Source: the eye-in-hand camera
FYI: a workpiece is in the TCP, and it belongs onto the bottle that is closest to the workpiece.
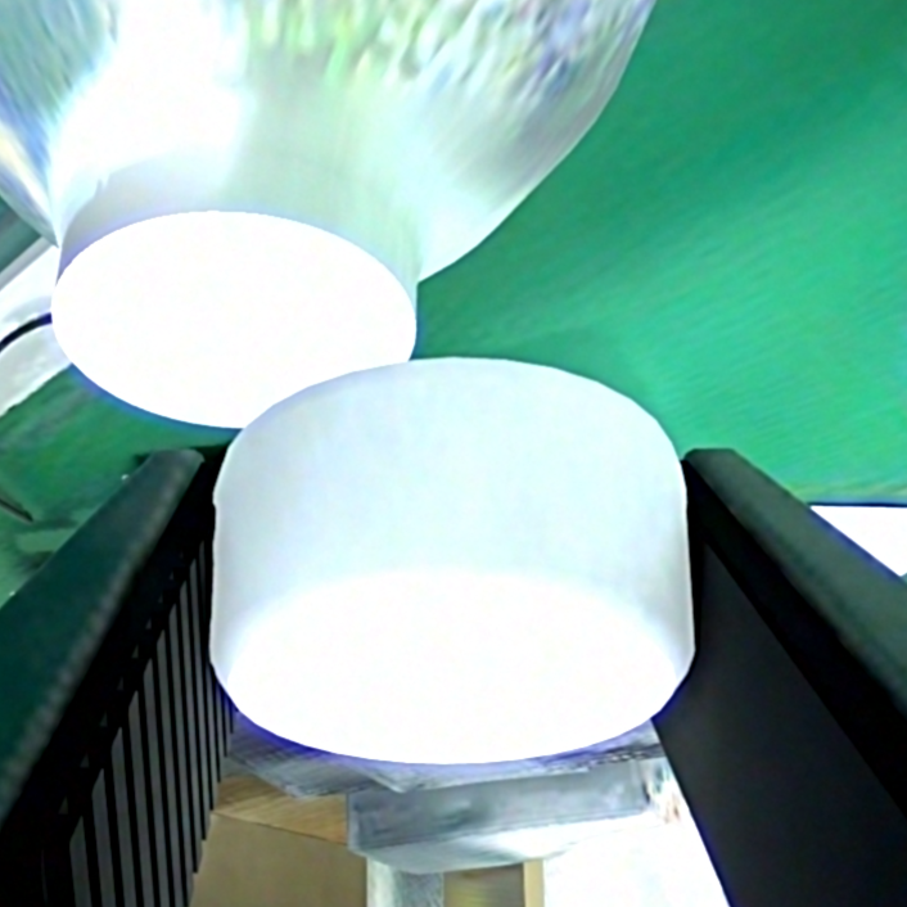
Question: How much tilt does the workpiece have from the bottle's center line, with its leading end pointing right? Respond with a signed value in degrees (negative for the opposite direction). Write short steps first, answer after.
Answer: Leading end at (445,491)
10 mm back along its center line: (447,607)
If it were straight, that would be at (448,608)
The difference has a component of 1.5 px left
At about 13.31 px/mm, that's 1.5 / 13.31 = 0.1 mm
Its back end leans asin(0.1 / 10) = 1° that way, so its leading end points right
Answer: +1
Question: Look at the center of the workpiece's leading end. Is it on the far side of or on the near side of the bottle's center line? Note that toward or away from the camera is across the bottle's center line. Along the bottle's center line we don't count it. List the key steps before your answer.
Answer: Leading end at (445,491), bottle at (235,333)
Gap along the axis ≈ 15.4 mm
Pushed straight on, it lands at (441,326)
Its miss has a component of 9.8 px to the near side
Scale that way ≈ 7.12 px/mm
Offset = 9.8 / 7.12 = 1.4 mm
Answer: Near side
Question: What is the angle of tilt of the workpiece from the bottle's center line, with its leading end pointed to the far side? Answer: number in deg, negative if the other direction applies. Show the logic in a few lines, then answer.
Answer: Leading end at (445,491)
10 mm back along its center line: (447,607)
If it were straight, that would be at (448,608)
The difference has a component of 1.5 px to the near side
At about 5.34 px/mm, that's 1.5 / 5.34 = 0.3 mm
Its back end leans asin(0.3 / 10) = 2° that way, so its leading end points to the far side
Answer: +2
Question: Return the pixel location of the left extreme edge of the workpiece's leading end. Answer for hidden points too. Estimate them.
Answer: (217,486)
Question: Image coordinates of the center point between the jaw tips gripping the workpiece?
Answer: (440,573)
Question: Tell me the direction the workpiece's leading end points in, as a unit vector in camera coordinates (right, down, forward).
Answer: [0.02, -0.92, 0.40]
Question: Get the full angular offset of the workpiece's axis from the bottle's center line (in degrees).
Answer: 2 degrees
